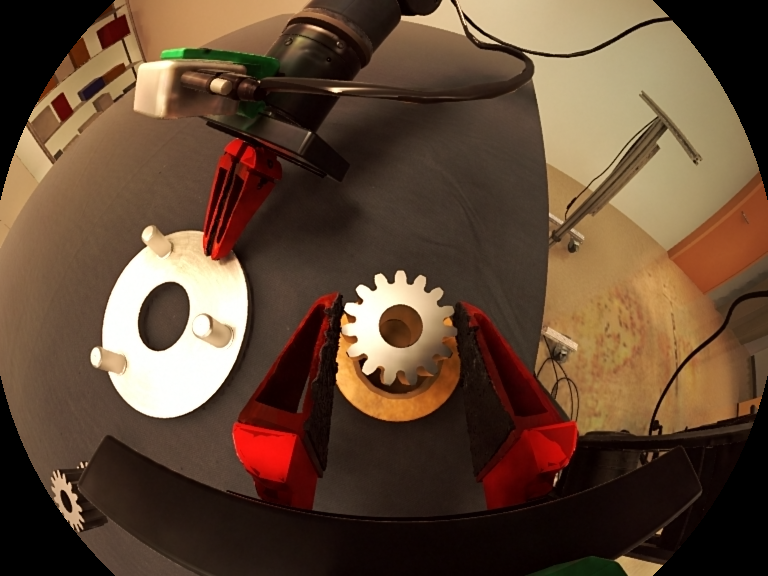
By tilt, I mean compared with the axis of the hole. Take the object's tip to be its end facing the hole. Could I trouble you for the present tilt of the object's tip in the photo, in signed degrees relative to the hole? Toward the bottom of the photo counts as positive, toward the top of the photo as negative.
-6°

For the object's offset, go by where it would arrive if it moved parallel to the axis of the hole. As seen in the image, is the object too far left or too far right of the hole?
Too far left

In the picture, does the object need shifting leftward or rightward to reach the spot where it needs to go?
It needs shifting rightward.

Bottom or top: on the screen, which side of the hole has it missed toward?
top

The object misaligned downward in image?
No

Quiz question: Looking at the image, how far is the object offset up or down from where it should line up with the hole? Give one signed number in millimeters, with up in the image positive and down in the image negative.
+3.0 mm

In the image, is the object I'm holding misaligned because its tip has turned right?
Yes
